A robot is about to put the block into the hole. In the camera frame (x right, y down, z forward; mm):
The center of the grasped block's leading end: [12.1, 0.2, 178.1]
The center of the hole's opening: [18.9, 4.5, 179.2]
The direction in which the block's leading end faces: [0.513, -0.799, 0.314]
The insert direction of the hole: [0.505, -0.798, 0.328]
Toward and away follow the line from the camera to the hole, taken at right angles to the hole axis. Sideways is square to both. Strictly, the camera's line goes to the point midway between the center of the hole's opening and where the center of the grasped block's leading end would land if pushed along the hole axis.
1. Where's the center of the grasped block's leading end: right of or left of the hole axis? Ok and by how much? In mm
left, 7.9 mm
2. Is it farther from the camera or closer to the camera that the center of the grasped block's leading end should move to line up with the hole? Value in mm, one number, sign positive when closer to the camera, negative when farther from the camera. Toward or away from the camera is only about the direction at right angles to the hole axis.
-1.7
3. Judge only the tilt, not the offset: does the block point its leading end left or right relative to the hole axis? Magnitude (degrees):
0°
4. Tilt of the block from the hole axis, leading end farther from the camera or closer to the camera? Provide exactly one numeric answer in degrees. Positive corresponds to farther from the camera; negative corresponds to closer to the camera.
-1
